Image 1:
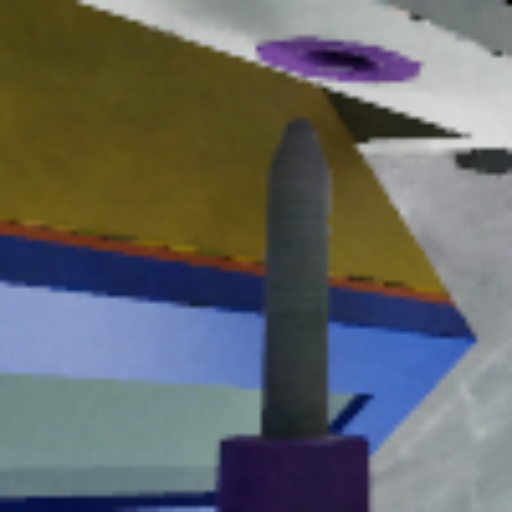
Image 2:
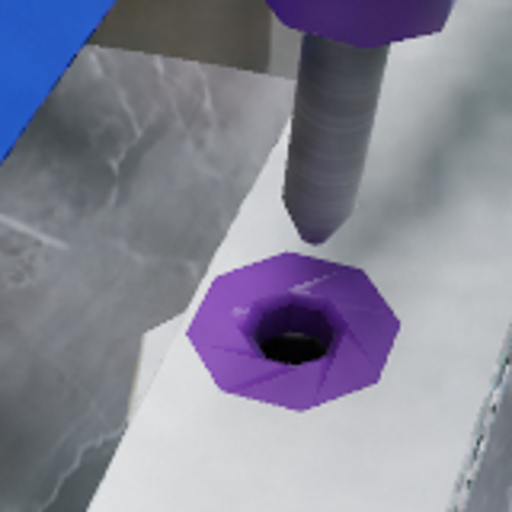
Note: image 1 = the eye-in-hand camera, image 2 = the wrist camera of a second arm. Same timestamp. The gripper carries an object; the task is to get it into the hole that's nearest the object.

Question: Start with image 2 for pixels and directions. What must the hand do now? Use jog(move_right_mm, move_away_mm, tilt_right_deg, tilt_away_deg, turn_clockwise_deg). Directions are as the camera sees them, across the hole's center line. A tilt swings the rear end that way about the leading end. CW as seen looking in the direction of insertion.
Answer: jog(-1.5, -4.3, -5, 5, 0)
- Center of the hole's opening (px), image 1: [338, 62]
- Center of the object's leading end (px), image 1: [299, 121]
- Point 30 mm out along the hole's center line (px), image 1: [301, 372]
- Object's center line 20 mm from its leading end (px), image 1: [296, 338]
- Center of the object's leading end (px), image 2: [313, 235]
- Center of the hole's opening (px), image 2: [293, 327]
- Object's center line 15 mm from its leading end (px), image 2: [333, 113]
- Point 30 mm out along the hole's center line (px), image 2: [296, 56]
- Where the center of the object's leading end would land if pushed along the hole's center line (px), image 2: [312, 291]
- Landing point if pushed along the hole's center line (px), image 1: [308, 50]
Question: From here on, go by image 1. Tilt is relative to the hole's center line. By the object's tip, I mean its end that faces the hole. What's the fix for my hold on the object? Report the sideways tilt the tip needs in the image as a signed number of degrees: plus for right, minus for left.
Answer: 7°
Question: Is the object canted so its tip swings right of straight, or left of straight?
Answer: Left
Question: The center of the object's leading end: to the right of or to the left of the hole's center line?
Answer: Left
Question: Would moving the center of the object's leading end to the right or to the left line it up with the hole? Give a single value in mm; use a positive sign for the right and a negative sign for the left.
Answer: 3.2
